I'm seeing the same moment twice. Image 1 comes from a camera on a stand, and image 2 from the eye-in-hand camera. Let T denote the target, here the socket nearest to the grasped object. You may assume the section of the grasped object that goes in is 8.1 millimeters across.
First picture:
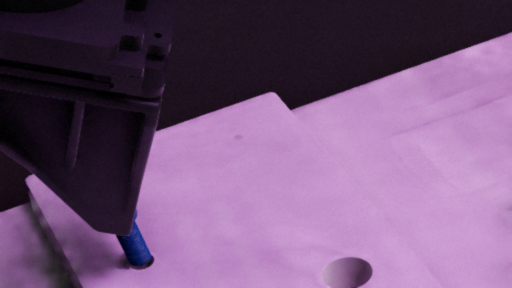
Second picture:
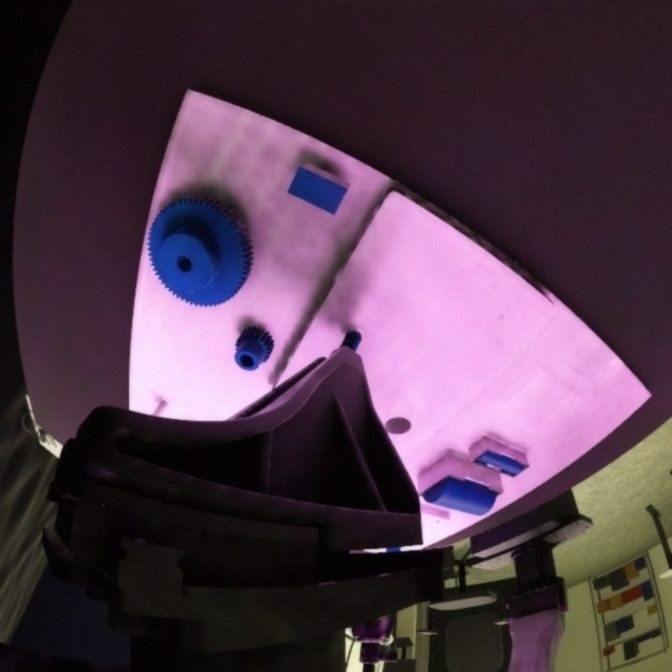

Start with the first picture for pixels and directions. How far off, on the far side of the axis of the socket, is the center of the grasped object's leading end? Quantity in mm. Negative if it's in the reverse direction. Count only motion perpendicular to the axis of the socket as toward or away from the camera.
0.2
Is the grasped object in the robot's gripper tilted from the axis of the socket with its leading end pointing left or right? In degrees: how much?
right, 10°
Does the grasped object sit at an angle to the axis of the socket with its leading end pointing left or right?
right
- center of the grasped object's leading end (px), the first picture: [140, 259]
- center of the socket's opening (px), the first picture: [141, 261]
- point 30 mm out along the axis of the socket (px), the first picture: [125, 193]
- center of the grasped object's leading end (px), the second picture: [353, 338]
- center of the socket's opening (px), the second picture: [353, 337]
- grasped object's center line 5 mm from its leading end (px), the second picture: [350, 343]
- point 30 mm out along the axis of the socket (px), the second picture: [347, 375]
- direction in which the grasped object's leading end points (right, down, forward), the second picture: [0.29, -0.49, 0.83]
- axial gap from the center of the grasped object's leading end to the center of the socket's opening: 0.9 mm
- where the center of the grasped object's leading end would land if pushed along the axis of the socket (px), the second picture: [353, 337]
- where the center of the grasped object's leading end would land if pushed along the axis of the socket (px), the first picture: [140, 261]
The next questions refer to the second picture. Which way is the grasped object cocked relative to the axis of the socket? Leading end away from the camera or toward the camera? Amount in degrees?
away, 3°
